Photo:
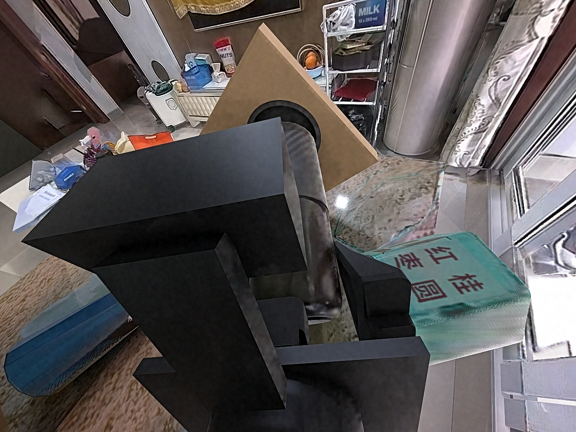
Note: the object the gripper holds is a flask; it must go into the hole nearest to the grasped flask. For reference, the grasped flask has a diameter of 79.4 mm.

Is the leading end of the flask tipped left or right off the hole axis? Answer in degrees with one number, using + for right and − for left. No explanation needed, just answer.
-13
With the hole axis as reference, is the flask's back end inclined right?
yes
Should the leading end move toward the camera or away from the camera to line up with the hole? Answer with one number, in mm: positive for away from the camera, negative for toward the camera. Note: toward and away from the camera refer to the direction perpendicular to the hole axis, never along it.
2
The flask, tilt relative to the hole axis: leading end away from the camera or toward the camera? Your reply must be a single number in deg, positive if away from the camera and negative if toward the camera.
-1
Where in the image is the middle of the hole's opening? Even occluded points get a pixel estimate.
[283, 139]
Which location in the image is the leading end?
[282, 152]
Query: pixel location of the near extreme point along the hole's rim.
[291, 107]
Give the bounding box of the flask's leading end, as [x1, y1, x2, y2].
[248, 121, 315, 175]
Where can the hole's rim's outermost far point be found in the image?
[276, 164]
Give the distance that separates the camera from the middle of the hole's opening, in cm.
27.4 cm
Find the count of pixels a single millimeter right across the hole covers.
0.8
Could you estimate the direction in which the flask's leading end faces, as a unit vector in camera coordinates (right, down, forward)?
[-0.07, -0.85, 0.53]
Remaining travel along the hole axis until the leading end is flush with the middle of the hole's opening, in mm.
28 mm
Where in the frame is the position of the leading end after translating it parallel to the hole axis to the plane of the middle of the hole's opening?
[285, 138]
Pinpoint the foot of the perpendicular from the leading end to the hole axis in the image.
[279, 152]
